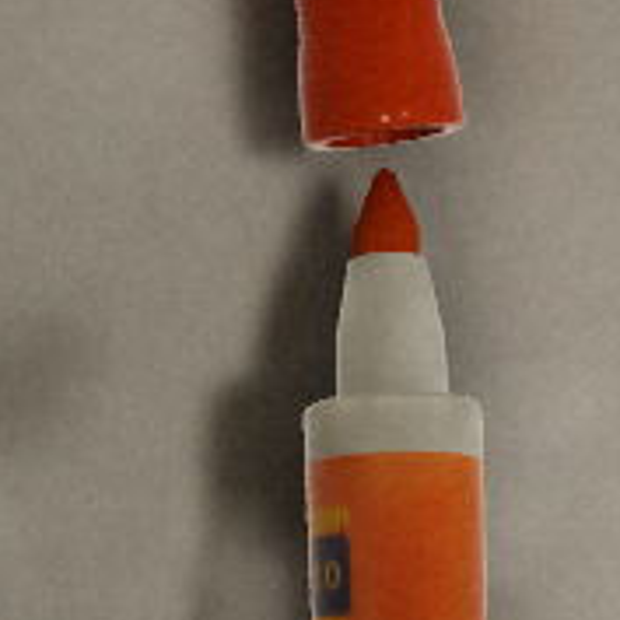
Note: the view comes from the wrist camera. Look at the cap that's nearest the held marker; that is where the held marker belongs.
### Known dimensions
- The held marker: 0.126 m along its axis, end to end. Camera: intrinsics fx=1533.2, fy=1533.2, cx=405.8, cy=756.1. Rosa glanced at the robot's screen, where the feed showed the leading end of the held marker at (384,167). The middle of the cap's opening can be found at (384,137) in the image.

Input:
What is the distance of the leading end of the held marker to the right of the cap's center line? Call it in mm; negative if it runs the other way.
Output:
-0.4

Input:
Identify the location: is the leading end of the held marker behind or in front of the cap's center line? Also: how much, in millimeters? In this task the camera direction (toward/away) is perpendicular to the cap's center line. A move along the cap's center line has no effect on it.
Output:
Unclear from this view: probably between 5.0 mm in front and 7.0 mm behind. I'd look again from closer, or from another side.

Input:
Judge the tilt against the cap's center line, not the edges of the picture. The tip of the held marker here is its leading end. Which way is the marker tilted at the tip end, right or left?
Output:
Right

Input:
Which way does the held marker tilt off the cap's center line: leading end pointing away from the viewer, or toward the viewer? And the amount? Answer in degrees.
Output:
13° away

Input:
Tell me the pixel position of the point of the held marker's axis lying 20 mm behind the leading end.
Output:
(391,388)

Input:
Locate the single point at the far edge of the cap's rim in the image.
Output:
(385,143)

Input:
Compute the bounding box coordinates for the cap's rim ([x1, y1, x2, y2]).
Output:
[324, 127, 445, 147]

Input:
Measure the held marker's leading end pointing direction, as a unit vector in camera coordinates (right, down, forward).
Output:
[-0.03, -1.00, -0.05]

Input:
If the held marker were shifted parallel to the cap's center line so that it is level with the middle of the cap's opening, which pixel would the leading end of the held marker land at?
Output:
(380,138)

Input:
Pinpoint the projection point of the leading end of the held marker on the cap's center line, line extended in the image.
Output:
(388,167)
